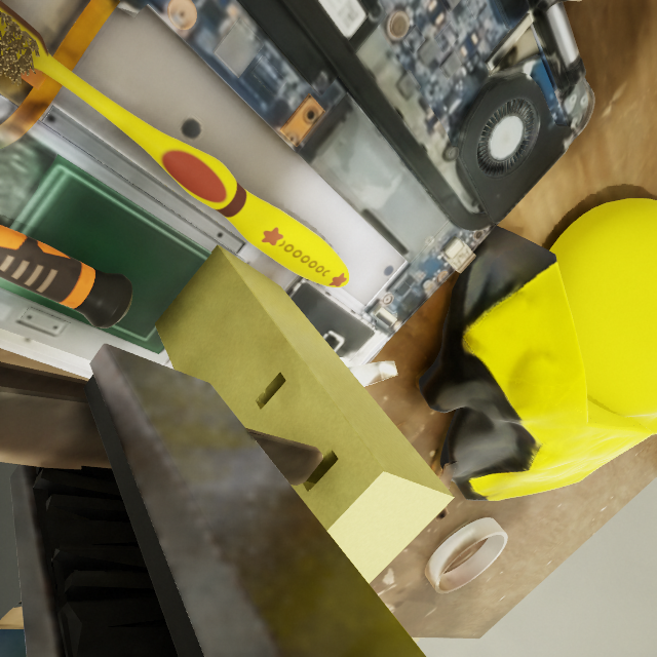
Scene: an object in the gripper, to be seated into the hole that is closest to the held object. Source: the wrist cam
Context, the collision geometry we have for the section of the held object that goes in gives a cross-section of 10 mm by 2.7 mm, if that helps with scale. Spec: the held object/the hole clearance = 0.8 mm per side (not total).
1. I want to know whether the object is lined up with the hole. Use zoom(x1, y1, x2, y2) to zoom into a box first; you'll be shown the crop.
zoom(260, 420, 370, 530)
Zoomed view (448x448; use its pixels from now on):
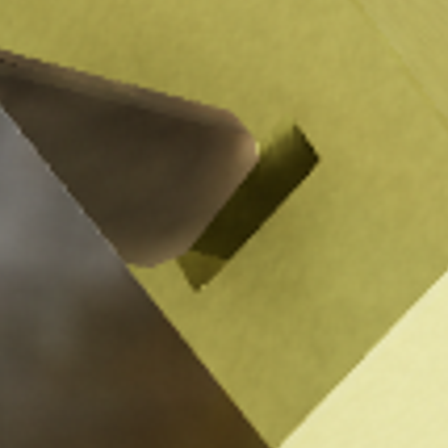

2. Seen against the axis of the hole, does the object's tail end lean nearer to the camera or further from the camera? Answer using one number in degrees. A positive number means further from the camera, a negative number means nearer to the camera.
-7.2

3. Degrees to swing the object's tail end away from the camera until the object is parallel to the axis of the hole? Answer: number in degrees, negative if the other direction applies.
+7.2

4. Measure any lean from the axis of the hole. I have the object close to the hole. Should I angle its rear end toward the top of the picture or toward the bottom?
Top

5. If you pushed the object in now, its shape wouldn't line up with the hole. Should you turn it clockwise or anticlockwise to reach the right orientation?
Turn it clockwise.

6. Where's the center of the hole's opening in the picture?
(242, 202)

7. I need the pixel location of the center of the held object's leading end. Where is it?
(212, 193)

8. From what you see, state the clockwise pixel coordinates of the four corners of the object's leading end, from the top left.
(247, 121), (270, 147), (176, 266), (154, 239)

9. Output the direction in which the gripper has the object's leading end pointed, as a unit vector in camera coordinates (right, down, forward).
[0.52, 0.31, 0.80]

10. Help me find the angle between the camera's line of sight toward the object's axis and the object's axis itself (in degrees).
33.4

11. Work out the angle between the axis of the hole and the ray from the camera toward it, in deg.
39.5

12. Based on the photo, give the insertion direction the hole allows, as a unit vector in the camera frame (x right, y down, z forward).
[0.59, 0.39, 0.70]

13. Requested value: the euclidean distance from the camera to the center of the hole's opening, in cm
13.1 cm

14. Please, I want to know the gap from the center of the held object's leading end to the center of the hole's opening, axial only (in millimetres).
4

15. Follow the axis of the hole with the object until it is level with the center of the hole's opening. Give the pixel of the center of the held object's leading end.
(249, 205)
